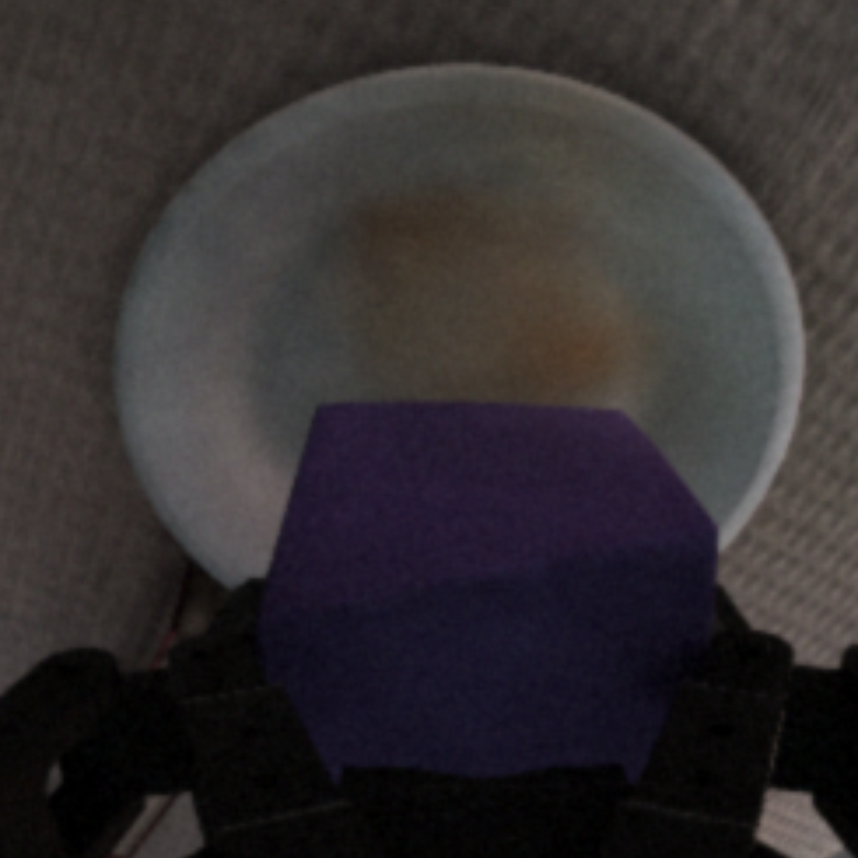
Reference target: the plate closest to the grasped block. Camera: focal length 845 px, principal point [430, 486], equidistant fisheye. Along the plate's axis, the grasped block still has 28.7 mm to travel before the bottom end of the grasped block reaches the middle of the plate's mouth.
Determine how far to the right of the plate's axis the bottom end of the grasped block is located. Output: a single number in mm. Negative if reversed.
+1.3

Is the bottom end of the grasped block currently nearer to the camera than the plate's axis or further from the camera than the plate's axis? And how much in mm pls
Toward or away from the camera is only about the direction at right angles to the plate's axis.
further, 10.1 mm

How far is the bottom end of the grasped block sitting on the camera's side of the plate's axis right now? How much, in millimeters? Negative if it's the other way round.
-10.1

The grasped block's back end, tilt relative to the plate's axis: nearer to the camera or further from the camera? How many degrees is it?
nearer, 6 degrees

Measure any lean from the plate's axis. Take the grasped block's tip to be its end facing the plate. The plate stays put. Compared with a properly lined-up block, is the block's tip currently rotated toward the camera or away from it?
The tip is rotated 6° away from the camera.

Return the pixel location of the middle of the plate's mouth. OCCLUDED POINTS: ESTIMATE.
[453, 430]

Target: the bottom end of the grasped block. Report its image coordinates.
[465, 539]

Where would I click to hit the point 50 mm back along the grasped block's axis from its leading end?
[471, 701]

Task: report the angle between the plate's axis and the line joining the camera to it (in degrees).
34 degrees

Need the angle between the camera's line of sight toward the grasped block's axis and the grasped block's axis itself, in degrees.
35 degrees

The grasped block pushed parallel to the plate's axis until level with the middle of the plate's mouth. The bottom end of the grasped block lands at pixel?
[460, 463]

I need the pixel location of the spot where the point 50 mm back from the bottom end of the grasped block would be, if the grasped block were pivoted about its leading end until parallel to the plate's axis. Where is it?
[475, 721]
